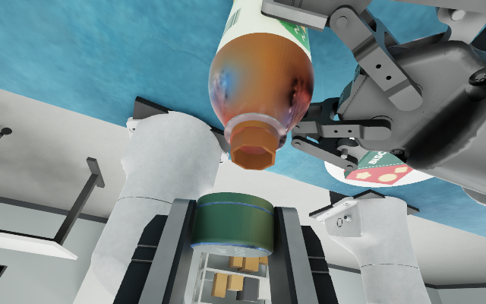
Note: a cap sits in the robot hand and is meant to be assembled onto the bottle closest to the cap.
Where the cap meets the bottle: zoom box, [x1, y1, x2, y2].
[130, 90, 330, 290]
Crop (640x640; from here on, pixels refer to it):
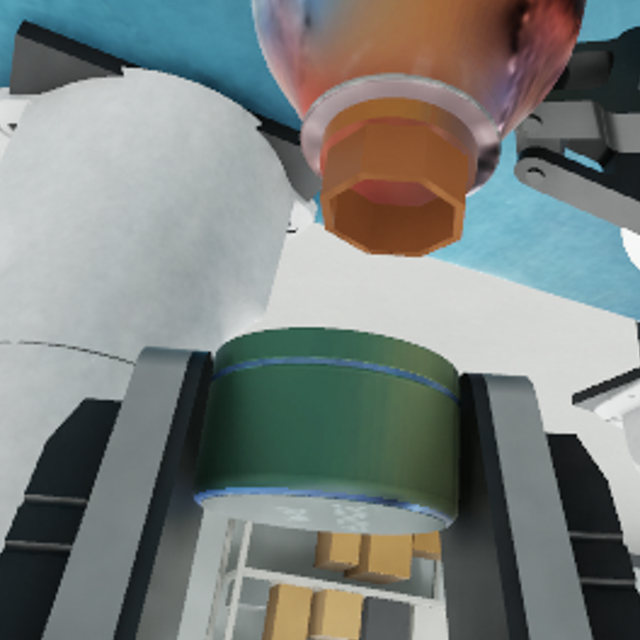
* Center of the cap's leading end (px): (337, 372)
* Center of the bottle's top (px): (391, 218)
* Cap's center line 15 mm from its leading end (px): (323, 510)
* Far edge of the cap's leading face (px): (335, 404)
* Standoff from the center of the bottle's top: 29.3 mm
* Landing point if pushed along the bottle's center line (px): (362, 175)

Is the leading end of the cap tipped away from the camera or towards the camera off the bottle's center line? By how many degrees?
Towards, 4°

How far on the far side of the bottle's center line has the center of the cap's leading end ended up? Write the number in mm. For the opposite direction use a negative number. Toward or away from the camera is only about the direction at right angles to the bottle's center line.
-9.9

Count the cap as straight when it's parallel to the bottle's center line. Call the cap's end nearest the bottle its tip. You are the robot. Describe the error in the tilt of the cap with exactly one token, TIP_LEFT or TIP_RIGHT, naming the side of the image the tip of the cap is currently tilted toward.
TIP_LEFT

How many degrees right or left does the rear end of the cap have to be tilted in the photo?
2° left.
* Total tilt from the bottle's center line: 5°
